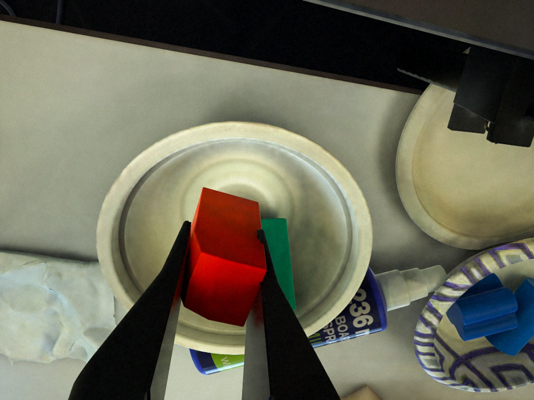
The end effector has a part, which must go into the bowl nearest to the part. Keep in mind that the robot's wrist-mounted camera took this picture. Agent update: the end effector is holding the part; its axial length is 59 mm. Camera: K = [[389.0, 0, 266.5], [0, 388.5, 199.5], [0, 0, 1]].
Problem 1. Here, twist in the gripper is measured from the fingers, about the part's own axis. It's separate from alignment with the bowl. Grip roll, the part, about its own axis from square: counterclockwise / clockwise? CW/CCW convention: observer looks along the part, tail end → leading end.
clockwise

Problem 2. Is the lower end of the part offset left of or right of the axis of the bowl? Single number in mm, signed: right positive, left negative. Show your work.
Leading end at [223, 218], bowl at [237, 256]
Gap along the axis ≈ 8.9 mm
Pushed straight in, it lands at [223, 210]
Its miss has a component of 15.1 px left
Scale that way ≈ 1.82 px/mm
Offset = 15.1 / 1.82 = 8.3 mm
So: -8.3

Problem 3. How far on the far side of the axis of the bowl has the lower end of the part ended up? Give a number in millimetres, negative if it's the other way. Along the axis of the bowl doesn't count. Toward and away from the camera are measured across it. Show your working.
Leading end at [223, 218], bowl at [237, 256]
Gap along the axis ≈ 8.9 mm
Pushed straight in, it lands at [223, 210]
Its miss has a component of 45.1 px towards the camera
Scale that way ≈ 1.55 px/mm
Offset = 45.1 / 1.55 = 29.1 mm
So: -29.1

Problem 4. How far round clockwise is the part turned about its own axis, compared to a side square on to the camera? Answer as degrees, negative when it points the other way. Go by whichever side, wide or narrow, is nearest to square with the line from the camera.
13
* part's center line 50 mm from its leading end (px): [219, 277]
